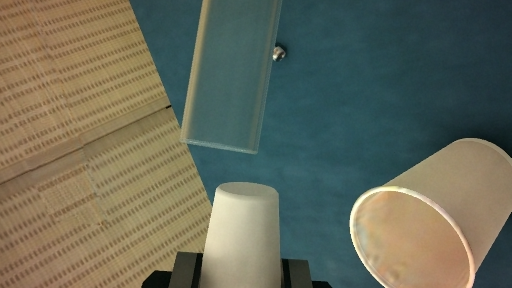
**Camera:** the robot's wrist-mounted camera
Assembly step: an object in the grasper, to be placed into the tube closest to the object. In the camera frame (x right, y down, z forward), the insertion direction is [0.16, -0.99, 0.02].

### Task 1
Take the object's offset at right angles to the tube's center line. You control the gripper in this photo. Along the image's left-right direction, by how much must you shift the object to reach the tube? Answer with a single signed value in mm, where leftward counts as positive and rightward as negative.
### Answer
+9.0 mm

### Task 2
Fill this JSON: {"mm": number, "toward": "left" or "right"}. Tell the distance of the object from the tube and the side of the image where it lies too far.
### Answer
{"mm": 9.0, "toward": "right"}

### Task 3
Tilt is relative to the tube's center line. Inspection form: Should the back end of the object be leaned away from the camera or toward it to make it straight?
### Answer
The back end should be leaned 10.0° toward the camera.

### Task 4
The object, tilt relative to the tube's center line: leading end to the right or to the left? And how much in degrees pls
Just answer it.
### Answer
4.7° left

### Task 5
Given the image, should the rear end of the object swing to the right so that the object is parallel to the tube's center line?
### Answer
No
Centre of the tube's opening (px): [218, 148]
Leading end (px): [247, 188]
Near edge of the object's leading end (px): [247, 196]
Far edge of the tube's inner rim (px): [219, 148]
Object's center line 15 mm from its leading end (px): [242, 248]
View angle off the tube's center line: 89.9°
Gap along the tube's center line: 8.5 mm
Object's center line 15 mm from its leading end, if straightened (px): [237, 250]
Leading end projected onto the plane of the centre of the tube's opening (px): [253, 154]
